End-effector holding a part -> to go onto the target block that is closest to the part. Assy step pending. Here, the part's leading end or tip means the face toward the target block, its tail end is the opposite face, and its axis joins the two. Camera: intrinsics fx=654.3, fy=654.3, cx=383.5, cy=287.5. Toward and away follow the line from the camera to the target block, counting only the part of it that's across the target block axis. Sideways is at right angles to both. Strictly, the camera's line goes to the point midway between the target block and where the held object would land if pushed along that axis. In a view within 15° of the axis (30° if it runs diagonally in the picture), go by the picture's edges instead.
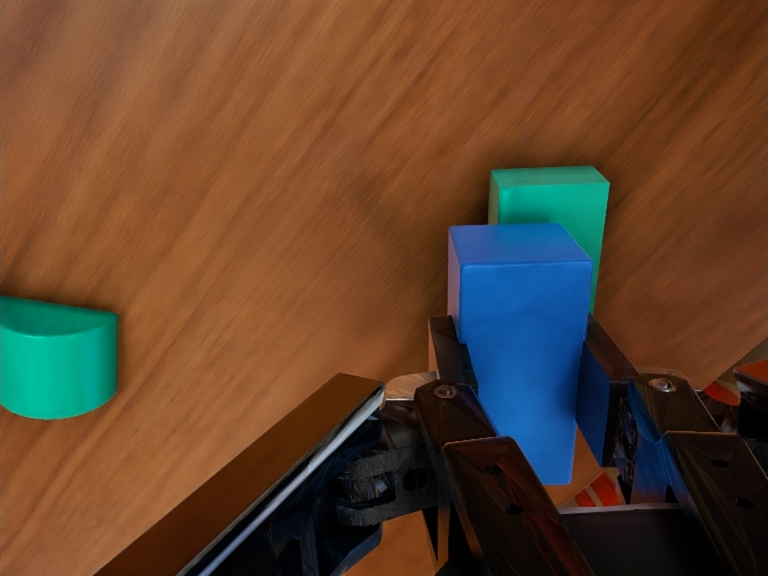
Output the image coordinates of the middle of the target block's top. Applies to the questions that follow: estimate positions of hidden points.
(545, 290)

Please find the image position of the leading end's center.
(499, 328)

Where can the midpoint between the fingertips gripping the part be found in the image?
(506, 348)

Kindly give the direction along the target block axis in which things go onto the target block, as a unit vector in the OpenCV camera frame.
[-0.02, -0.47, 0.88]

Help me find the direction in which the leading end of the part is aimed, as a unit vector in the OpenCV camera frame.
[-0.01, -0.38, 0.93]

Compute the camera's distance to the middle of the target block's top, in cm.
18.5 cm

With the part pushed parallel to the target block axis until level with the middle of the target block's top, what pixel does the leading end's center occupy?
(496, 318)

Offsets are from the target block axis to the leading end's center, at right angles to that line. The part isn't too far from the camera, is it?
Yes, it is.

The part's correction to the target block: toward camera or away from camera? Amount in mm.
Toward camera, 2.6 mm.

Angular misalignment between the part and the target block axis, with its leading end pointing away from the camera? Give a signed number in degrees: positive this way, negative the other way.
+6

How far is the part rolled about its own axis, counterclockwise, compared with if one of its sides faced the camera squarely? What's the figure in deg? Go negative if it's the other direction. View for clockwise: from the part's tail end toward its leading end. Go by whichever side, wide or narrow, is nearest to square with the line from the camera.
-22

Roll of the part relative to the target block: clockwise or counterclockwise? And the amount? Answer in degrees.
1 degree clockwise

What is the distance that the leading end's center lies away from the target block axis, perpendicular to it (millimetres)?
15.4
